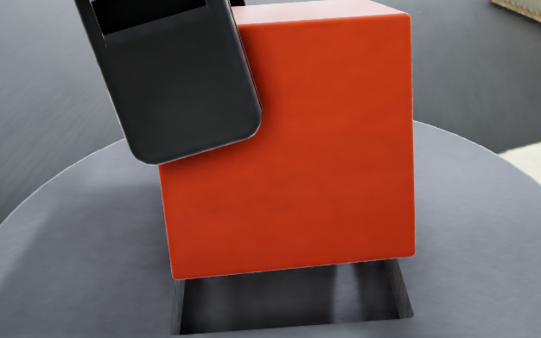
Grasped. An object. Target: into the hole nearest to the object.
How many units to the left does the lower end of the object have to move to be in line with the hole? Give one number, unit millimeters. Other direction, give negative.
0.7
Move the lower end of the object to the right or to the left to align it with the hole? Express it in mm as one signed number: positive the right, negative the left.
-0.7
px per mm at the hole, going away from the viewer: 3.0
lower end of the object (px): (288, 222)
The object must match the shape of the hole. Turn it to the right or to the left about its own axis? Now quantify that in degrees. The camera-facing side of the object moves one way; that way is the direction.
1° left
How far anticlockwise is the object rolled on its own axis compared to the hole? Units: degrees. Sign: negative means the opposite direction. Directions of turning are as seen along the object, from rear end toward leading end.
1
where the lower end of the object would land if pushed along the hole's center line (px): (289, 245)
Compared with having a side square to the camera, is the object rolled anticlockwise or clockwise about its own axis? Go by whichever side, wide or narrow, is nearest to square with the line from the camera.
anticlockwise
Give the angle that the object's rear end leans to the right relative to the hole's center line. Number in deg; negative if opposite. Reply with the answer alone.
-2
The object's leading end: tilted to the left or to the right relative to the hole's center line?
right
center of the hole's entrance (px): (286, 246)
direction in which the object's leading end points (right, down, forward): [0.06, 0.96, 0.26]
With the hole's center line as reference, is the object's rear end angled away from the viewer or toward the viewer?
away
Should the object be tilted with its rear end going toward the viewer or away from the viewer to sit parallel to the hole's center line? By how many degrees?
15° toward
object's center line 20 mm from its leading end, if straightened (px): (286, 140)
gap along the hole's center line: 6.1 mm
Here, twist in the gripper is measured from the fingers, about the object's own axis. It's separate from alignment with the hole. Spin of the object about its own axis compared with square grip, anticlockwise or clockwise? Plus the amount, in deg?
1° anticlockwise
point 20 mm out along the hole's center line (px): (283, 168)
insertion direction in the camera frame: [0.01, 0.87, 0.50]
